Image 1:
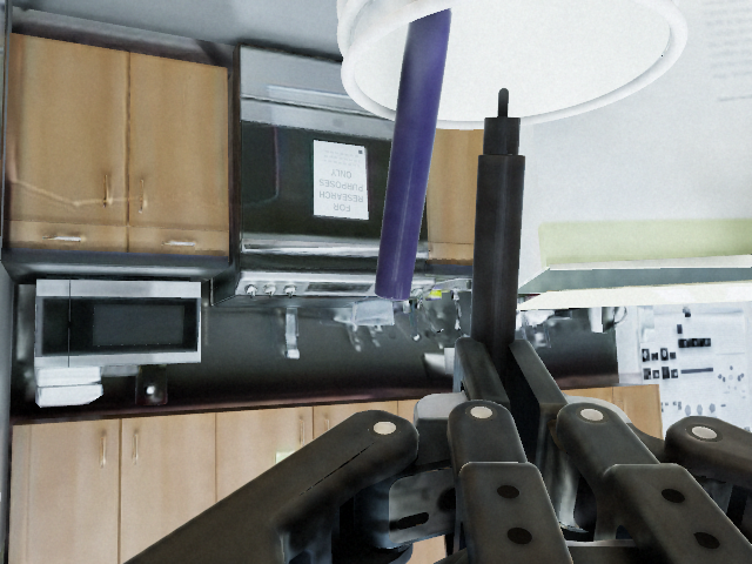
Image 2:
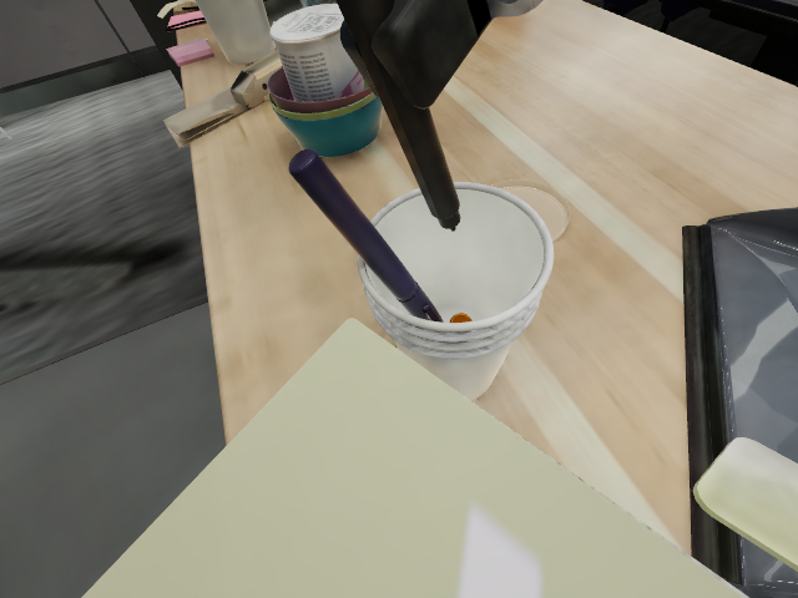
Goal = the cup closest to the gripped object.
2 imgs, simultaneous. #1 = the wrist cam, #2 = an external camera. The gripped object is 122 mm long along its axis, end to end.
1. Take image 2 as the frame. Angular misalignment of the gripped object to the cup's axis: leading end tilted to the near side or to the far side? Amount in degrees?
far side, 10 degrees
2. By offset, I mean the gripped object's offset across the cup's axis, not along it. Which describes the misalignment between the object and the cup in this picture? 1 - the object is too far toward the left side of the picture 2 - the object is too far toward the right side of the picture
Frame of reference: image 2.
2
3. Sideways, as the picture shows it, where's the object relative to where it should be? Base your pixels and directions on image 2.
Too far right
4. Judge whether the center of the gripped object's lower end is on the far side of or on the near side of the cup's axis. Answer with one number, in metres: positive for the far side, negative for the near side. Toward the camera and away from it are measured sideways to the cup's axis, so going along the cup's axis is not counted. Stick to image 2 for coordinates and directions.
+0.0037
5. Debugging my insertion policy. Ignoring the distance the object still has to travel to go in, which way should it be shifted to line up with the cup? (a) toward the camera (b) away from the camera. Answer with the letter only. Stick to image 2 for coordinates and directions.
a
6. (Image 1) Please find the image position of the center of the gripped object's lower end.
x=504, y=87
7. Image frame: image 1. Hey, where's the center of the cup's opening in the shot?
x=507, y=74
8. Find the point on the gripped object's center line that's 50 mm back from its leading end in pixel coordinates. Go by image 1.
x=493, y=297
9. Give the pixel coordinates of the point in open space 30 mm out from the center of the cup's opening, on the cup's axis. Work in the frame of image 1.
x=515, y=197
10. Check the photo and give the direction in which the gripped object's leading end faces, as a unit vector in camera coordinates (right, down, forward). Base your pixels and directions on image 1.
[0.02, -0.99, -0.17]
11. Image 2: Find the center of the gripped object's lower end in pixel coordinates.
x=453, y=230
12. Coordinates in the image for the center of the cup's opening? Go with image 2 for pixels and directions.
x=451, y=244
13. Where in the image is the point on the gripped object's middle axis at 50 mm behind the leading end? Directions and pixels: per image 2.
x=416, y=131
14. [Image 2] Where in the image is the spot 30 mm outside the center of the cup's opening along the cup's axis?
x=451, y=184
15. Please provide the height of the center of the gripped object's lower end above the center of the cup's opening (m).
0.0046 m
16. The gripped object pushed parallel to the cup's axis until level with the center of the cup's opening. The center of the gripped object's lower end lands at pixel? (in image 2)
x=453, y=238
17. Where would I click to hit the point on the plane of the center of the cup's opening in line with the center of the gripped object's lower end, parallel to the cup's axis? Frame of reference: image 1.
x=502, y=68
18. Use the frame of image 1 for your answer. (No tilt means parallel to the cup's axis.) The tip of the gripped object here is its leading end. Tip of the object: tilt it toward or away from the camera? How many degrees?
Away, 14°
